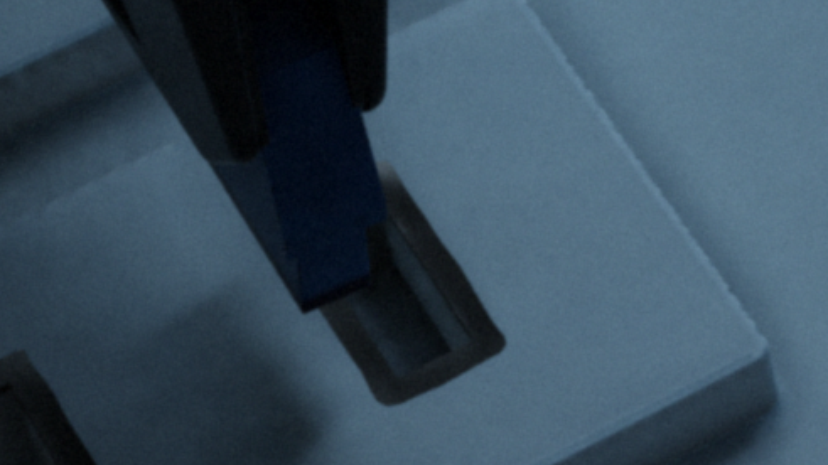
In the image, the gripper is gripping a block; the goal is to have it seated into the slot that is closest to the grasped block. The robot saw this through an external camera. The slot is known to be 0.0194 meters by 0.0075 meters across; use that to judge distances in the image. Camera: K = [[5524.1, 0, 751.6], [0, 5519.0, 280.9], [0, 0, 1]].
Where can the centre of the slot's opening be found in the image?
(385, 283)
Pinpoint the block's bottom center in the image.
(288, 223)
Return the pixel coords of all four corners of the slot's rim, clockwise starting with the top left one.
(299, 227), (375, 190), (474, 340), (396, 379)
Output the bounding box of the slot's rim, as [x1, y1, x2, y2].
[299, 190, 474, 379]
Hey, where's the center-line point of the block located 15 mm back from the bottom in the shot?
(276, 112)
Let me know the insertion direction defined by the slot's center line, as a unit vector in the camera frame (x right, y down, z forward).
[0.12, 0.60, 0.79]
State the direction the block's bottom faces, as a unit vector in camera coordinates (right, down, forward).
[0.00, 0.60, 0.80]
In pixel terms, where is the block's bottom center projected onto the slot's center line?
(360, 195)
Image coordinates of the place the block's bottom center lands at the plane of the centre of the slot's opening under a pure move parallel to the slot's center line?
(315, 311)
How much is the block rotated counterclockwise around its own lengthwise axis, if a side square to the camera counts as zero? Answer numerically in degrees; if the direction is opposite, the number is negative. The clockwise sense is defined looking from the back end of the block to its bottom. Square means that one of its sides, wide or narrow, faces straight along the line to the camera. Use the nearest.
21
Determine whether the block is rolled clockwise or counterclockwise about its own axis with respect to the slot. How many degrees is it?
0 degrees
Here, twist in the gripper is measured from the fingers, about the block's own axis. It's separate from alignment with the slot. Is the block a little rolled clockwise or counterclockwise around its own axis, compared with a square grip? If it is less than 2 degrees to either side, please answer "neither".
neither
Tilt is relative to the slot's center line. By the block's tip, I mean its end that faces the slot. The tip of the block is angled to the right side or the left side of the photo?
It is angled to the left side.
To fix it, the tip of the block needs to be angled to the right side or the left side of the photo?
It needs to be angled to the right side.
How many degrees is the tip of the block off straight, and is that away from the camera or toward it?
2°, away from the camera
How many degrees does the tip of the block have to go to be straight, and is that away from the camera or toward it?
2°, toward the camera
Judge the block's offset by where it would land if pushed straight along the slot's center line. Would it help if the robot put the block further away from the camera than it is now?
Yes
